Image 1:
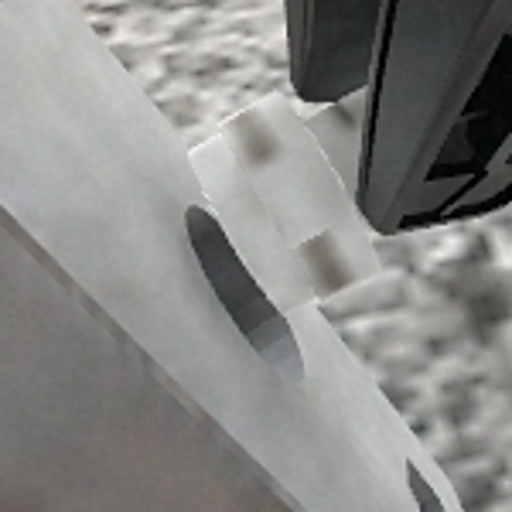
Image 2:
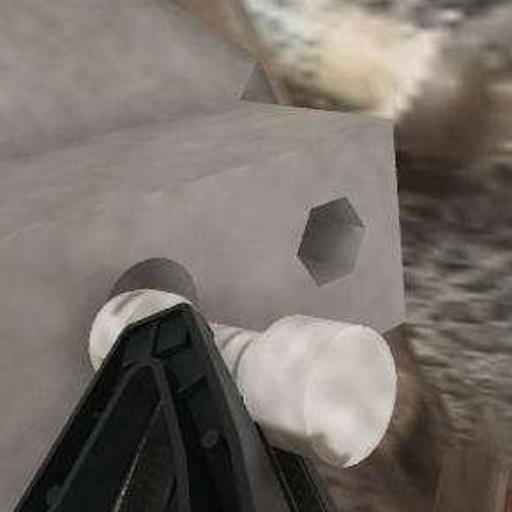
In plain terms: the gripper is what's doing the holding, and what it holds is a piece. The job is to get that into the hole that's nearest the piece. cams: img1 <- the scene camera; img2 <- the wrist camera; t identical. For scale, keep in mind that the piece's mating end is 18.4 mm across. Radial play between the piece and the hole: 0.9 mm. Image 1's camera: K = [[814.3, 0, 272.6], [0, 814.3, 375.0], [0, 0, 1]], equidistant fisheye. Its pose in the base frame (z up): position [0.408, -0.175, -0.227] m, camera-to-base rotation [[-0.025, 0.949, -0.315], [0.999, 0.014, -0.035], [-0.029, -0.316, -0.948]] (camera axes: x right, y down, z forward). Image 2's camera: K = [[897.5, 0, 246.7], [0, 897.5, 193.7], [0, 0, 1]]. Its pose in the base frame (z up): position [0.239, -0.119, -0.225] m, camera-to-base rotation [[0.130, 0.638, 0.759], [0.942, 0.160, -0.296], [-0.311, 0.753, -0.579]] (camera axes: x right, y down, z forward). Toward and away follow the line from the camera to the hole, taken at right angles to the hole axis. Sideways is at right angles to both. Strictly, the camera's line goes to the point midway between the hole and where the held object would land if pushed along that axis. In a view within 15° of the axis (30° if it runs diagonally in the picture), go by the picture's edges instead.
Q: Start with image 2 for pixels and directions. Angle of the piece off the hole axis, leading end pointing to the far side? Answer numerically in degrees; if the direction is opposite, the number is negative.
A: -1
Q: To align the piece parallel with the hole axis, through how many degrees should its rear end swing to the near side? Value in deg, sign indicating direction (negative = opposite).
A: 1
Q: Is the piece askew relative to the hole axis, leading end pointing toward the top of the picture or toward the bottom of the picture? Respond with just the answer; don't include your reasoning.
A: Down
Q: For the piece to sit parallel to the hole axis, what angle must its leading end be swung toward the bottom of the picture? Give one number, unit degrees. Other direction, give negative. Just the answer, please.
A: -8
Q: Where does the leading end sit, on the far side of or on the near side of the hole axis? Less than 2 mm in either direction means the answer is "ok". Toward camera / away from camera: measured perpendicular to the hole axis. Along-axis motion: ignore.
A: Near side
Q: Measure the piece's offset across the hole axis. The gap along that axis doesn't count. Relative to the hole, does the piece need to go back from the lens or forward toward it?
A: Back from the lens, 3.9 mm.
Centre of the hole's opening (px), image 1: (247, 293)
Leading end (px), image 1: (231, 236)
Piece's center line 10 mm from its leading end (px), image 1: (329, 180)
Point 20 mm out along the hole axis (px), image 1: (425, 182)
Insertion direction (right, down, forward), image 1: [-0.83, 0.50, 0.25]
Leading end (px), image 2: (128, 338)
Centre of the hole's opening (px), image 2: (152, 311)
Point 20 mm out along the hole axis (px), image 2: (216, 342)
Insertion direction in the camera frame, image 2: [-0.61, -0.15, 0.77]
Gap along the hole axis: 2.8 mm
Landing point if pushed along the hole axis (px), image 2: (120, 334)
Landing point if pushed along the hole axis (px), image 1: (206, 253)
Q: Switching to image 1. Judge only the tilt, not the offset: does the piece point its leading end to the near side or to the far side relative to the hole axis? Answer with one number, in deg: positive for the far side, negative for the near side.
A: -8
